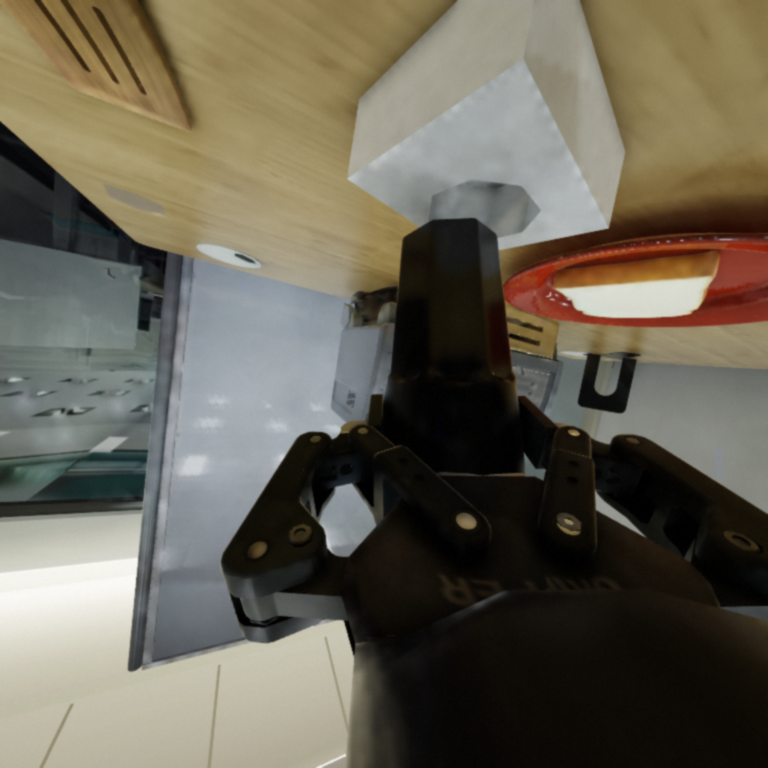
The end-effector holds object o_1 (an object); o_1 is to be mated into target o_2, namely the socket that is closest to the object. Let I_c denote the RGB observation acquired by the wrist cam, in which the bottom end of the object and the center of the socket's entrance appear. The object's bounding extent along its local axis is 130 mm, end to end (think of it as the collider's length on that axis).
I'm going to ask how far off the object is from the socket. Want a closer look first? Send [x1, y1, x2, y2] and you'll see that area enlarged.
[280, 140, 680, 540]
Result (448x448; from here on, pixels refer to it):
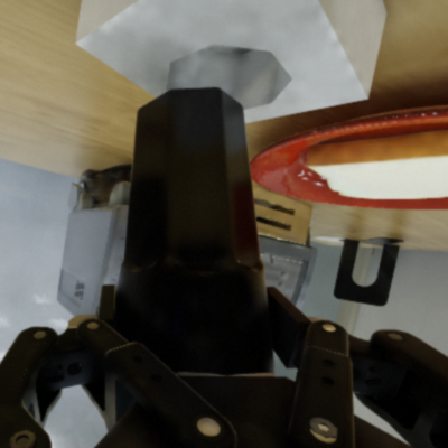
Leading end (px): (186, 117)
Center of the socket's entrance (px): (223, 84)
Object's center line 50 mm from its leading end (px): (187, 215)
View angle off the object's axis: 61.4 degrees
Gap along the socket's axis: 0.0174 m
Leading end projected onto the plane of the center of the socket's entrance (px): (192, 82)
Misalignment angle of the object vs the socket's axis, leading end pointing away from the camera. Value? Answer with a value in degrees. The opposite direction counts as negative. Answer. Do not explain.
5.5
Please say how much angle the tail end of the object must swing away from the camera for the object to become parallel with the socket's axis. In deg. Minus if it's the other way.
5.5
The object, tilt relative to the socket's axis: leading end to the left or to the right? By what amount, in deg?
Left, 10.3 degrees
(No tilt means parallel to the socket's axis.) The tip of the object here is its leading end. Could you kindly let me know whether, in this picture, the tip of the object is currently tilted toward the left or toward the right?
The tip is tilted toward the left.
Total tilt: 11.7 degrees
